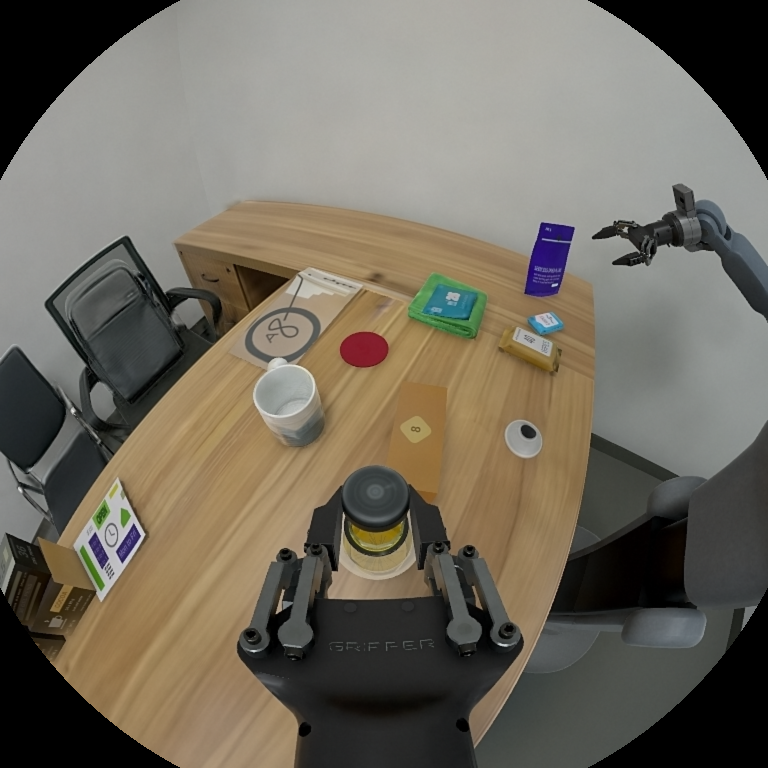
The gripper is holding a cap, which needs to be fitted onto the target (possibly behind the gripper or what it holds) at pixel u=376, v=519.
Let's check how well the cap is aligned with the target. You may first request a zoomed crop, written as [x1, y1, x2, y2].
[300, 420, 460, 580]
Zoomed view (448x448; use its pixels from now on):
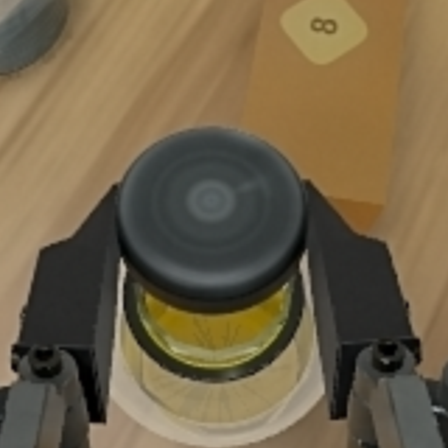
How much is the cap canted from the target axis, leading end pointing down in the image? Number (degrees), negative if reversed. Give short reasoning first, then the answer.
Leading end at (212, 229)
10 mm back along its center line: (211, 208)
If it were straight, that would be at (211, 217)
The difference has a component of 9.1 px up in the image
At about 4.61 px/mm, that's 9.1 / 4.61 = 2.0 mm
Its tail end leans asin(2.0 / 10) = 12° that way, so its leading end points down in the image
Final answer: 12
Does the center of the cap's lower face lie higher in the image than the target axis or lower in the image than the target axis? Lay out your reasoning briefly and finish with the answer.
Leading end at (212, 229), target at (213, 278)
Gap along the axis ≈ 4.8 mm
Pushed straight on, it lands at (212, 234)
Its miss has a component of 44.3 px up in the image
Scale that way ≈ 4.36 px/mm
Offset = 44.3 / 4.36 = 10.2 mm
Final answer: Higher
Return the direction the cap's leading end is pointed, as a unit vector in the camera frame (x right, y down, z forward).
[-0.01, 0.75, 0.66]
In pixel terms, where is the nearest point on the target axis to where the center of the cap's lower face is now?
(213, 274)
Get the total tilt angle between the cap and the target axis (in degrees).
11
